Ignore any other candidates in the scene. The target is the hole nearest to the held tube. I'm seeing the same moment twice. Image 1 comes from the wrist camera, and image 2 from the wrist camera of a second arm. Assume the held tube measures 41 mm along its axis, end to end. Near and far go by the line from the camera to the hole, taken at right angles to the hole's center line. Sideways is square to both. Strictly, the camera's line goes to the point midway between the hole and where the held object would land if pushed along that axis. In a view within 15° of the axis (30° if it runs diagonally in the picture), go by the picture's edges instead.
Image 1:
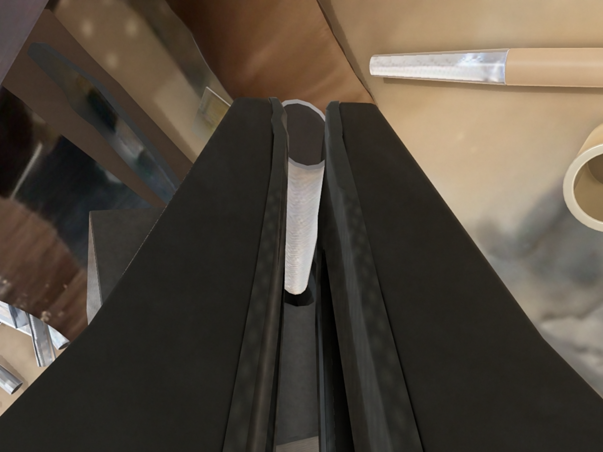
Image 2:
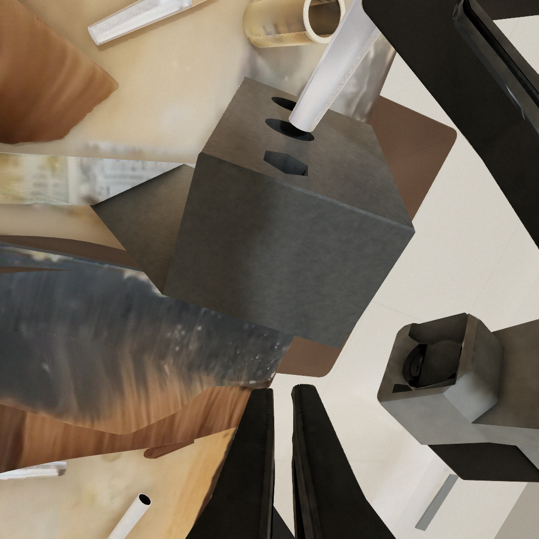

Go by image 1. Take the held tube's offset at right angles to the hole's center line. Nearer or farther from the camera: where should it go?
farther

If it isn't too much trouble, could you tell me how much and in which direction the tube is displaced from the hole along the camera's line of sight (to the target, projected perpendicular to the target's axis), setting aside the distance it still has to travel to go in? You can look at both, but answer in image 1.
2 mm toward the camera

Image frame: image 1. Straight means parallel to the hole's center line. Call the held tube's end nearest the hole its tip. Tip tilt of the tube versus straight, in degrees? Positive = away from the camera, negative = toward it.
+18°

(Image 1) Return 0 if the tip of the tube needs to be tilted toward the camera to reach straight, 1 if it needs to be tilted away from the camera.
0

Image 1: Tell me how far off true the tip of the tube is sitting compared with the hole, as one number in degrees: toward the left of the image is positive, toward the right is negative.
-8°
